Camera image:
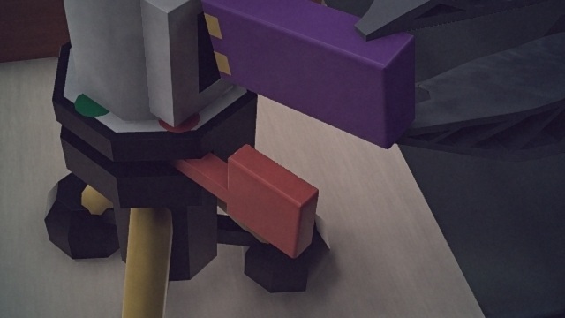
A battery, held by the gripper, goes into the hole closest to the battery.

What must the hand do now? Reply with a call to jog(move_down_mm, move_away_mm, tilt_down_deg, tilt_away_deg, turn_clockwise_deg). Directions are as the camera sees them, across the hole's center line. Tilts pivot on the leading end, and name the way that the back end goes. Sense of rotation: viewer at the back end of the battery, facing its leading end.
jog(4.8, 8.6, 6, 6, 8)
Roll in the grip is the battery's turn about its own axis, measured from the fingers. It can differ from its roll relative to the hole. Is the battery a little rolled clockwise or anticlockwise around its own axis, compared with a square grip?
Anticlockwise
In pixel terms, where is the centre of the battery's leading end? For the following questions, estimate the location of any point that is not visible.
[224, 27]
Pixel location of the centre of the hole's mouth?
[215, 44]
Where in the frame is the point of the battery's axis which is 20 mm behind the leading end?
[291, 52]
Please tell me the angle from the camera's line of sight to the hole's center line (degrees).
58 degrees
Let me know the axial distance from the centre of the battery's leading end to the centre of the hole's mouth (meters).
0.0052 m
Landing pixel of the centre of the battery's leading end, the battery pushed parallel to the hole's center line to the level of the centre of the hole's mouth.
[208, 18]
